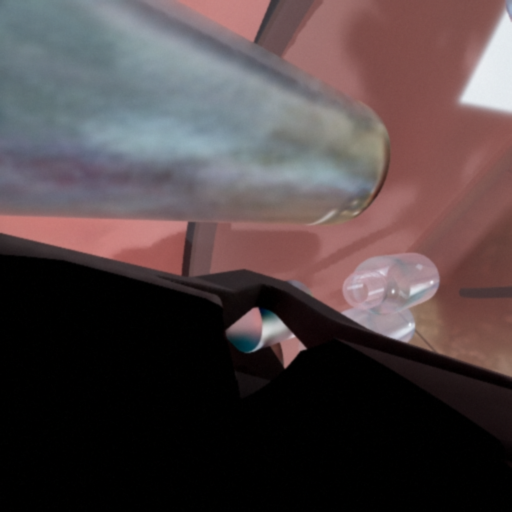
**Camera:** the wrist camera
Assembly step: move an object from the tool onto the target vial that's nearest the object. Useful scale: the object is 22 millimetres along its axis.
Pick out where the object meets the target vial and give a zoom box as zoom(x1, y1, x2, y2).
zoom(170, 160, 390, 380)
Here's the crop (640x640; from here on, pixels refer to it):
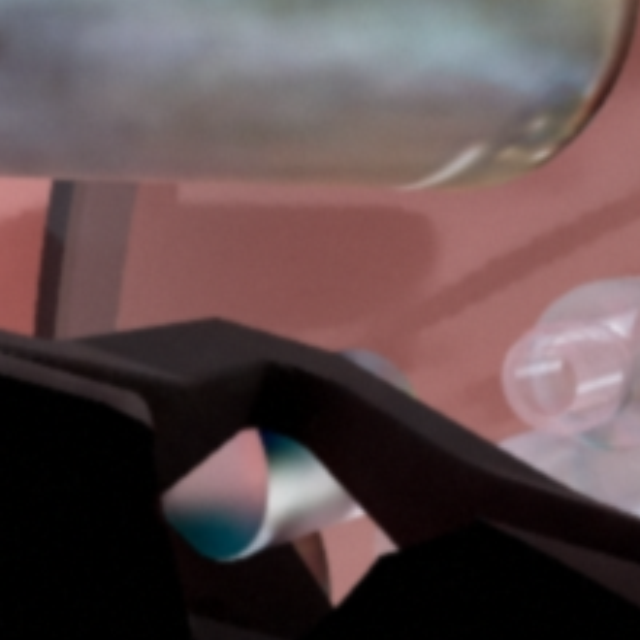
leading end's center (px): (361, 428)
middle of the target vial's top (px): (545, 381)
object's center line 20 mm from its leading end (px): (219, 463)
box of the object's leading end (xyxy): [304, 348, 426, 508]
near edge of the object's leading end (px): (423, 413)
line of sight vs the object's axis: 41°
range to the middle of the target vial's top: 12.3 cm
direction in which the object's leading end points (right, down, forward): [0.72, -0.05, 0.69]

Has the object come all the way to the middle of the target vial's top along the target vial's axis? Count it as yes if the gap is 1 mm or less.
no
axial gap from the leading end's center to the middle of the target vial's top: 29.6 mm
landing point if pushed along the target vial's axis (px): (512, 391)

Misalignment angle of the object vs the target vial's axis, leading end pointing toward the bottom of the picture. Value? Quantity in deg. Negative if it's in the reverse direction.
0

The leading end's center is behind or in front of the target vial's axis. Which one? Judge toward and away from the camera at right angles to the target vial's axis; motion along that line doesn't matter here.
behind
